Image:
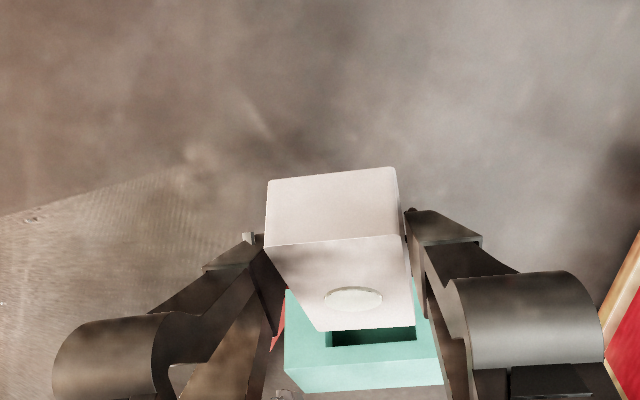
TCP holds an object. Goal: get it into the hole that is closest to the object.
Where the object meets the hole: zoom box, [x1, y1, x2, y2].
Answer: [230, 140, 480, 390]
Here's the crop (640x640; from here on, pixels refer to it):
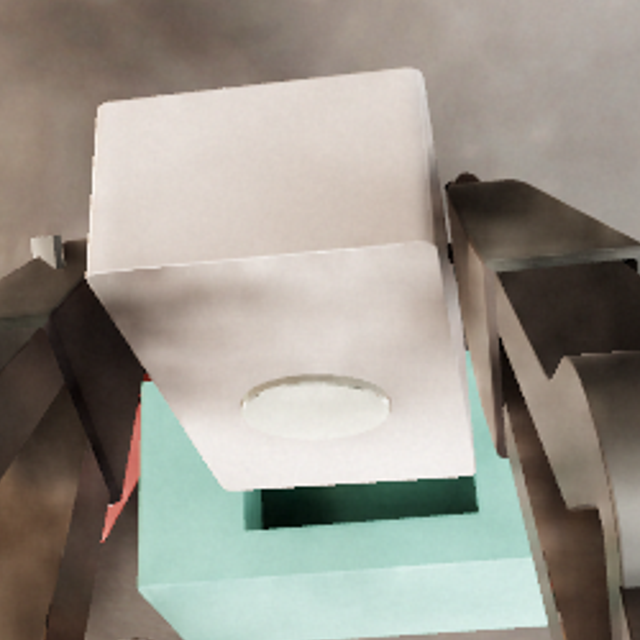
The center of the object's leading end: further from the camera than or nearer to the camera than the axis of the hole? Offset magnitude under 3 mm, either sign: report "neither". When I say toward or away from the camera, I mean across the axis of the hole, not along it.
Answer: neither
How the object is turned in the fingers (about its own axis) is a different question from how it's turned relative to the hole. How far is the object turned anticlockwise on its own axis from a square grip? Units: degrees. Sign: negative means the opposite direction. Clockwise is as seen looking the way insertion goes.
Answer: -2
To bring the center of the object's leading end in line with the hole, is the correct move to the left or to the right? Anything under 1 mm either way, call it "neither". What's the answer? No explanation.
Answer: neither
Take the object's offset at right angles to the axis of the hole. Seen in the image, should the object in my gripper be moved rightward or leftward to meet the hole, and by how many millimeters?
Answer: Leftward, 0.6 mm
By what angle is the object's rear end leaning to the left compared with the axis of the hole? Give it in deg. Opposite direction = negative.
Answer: 1
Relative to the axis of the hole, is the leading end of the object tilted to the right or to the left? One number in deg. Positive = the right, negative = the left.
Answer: 1
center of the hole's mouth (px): (355,454)
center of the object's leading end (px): (345,413)
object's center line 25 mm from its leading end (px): (318,341)
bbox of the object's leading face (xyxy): [224, 336, 476, 491]
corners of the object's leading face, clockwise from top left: (225,355), (463,336), (476,475), (224,491)
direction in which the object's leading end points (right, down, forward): [0.20, 0.52, 0.83]
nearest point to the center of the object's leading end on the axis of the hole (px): (337,400)
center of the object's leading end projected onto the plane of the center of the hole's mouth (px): (363,466)
